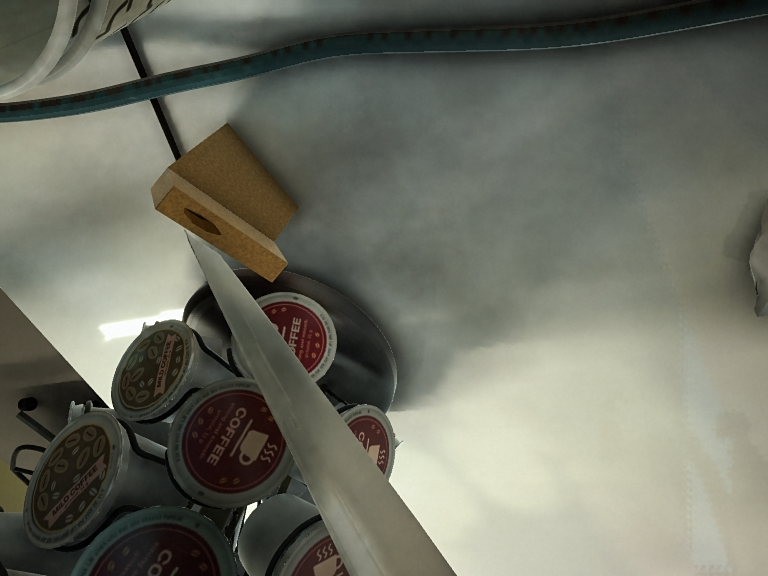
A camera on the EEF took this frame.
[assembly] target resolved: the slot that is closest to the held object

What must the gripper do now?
Swing the held object's back end 3.3° left and 2.2° farther from the camera, pivoting on its leading end. Move the held object 0.0028 m right and 0.0025 m farther from the camera. Then guide it straight in.
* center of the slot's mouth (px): (202, 222)
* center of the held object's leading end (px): (202, 244)
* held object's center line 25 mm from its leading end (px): (217, 271)
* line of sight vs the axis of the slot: 22.1°
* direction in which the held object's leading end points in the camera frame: [-0.47, -0.41, 0.78]
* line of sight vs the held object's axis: 22.2°
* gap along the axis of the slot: 0.0246 m
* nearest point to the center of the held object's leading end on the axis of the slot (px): (212, 247)
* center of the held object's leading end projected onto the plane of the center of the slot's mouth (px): (192, 219)
